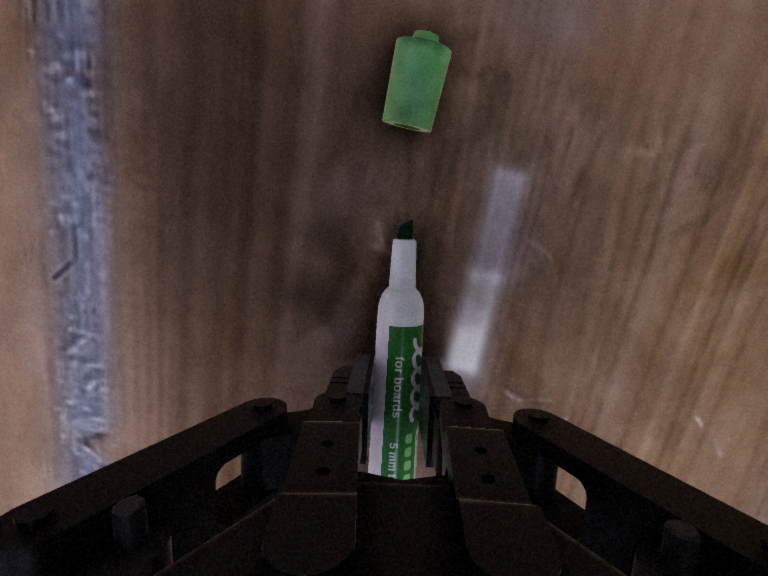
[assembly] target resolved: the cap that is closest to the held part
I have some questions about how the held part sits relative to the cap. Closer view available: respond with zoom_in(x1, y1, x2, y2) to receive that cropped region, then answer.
zoom_in(310, 90, 550, 330)
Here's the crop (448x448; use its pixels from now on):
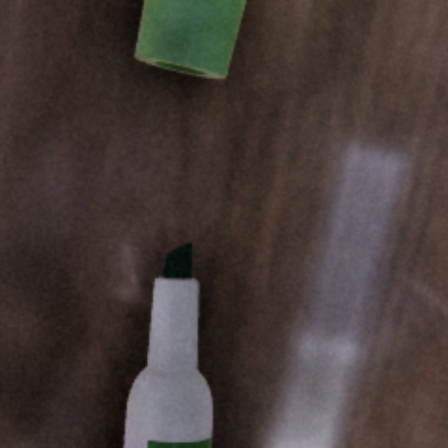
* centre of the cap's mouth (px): (180, 68)
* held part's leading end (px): (183, 242)
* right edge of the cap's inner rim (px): (208, 74)
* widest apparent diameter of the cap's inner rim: 57 px
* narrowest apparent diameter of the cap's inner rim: 5 px
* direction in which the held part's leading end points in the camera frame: [0.05, -0.99, -0.15]
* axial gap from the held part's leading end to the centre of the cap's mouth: 28.4 mm
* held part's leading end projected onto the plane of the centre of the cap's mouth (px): (221, 78)
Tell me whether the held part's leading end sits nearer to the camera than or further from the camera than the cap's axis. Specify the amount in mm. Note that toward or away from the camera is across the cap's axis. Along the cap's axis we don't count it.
Hard to tell from this view: probably between 1.0 mm nearer and 14.0 mm further. A closer look or another angle would help.
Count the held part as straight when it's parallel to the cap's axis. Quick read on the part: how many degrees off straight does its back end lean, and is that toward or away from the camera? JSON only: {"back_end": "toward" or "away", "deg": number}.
{"back_end": "toward", "deg": 7}
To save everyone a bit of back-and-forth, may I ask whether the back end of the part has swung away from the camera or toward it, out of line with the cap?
Toward
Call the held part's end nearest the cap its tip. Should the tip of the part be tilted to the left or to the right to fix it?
The tip should be tilted to the right.
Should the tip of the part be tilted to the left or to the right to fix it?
The tip should be tilted to the right.
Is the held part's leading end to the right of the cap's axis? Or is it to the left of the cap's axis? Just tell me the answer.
right
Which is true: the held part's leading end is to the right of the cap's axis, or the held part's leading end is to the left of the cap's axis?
right
